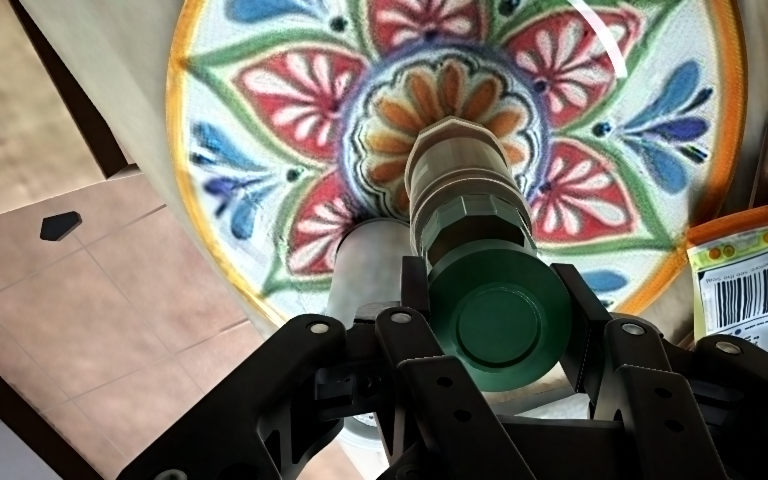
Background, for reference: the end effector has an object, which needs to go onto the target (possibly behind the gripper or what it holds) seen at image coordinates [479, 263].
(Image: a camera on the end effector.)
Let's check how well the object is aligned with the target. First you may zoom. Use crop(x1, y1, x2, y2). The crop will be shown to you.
crop(330, 90, 630, 390)
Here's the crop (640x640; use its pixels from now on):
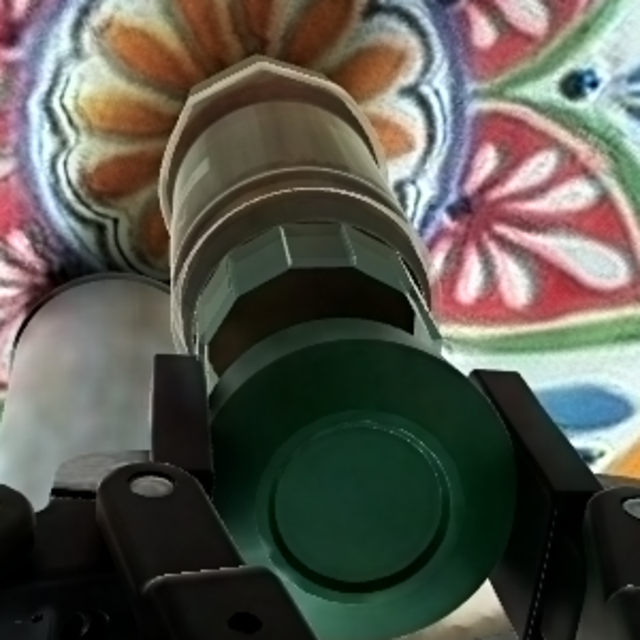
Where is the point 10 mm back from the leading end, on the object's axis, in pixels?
(348, 484)
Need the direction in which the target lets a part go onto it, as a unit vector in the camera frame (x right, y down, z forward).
[0.04, -0.43, 0.90]
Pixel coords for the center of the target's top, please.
(319, 370)
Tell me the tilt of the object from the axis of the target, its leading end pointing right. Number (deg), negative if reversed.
-3.5
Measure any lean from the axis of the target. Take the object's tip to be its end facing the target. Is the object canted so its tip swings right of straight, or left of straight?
Left
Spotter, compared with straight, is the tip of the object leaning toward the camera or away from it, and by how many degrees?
Away from the camera, 12.2°
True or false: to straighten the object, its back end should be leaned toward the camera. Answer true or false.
false
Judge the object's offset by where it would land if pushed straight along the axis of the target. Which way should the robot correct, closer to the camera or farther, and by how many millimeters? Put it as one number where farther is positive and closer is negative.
-10.2 mm
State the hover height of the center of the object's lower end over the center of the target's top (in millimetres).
7.1
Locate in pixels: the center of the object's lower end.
(337, 458)
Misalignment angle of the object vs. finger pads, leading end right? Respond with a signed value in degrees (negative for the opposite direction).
1.5
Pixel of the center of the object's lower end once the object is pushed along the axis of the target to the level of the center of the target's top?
(330, 431)
